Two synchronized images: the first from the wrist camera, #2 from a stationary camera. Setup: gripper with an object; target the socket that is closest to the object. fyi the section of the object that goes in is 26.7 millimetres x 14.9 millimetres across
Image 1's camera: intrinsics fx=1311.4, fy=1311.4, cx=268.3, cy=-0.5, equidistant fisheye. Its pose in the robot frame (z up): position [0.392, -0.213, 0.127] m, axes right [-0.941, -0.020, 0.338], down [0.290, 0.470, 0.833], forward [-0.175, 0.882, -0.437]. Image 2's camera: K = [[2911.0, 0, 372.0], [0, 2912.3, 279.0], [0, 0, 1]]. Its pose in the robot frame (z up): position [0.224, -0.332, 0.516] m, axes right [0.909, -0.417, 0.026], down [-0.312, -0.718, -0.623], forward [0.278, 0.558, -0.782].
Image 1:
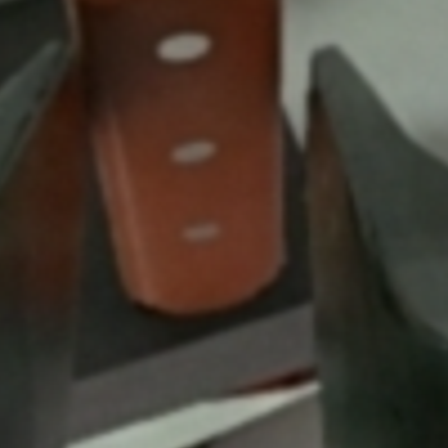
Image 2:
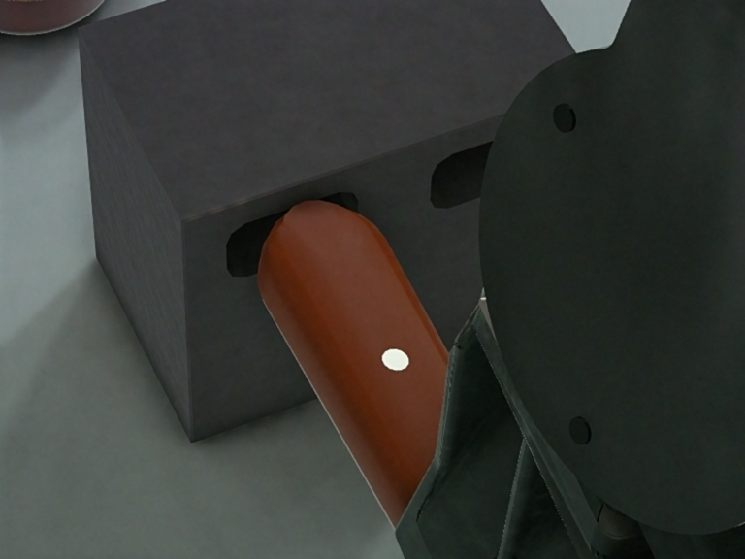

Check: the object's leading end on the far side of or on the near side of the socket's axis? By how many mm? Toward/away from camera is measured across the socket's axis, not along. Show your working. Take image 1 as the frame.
Image 1: leading end at (201, 269), socket at (200, 251)
Image 2: leading end at (299, 226), socket at (292, 234)
Let g be the gap along the axis, d the offset away from image 1's camera, and s the offset to the right in image 1
s ≈ -0.3 mm
In image 1 it looks -3.2 mm out along the axis: 0.29 g + 0.96 d = -3.2
In image 2 it looks -0.8 mm out along the axis: 0.81 g + 0.49 d - 0.3 s = -0.8
Solving: g = 1.1 mm, d = -3.7 mm
So: Near side, 3.7 mm
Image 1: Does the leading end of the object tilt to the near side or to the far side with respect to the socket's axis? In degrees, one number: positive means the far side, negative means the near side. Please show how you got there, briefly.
If it were straight, the object would be seen about 16° from end-on
It's seen about 17° from end-on
Its rear end leans 17 - 16 = 1° to the far side, so its leading end points to the near side
So: -1
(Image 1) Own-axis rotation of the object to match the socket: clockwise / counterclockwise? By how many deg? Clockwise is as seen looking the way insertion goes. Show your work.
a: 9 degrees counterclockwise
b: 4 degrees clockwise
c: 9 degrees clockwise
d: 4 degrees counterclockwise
Across its leading end, its midline runs from (166, 275) to (235, 264)
Matched to the socket, that would run from (168, 280) to (233, 259)
So it's rolled about 9° clockwise
So: a
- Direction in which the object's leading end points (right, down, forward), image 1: [-0.02, 0.48, 0.88]
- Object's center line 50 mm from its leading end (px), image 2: (404, 412)
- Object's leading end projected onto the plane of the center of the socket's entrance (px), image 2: (297, 222)
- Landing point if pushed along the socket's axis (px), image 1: (201, 271)
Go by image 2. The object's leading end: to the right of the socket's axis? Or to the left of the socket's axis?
Right
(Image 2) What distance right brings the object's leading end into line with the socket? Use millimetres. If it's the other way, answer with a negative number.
-2.2
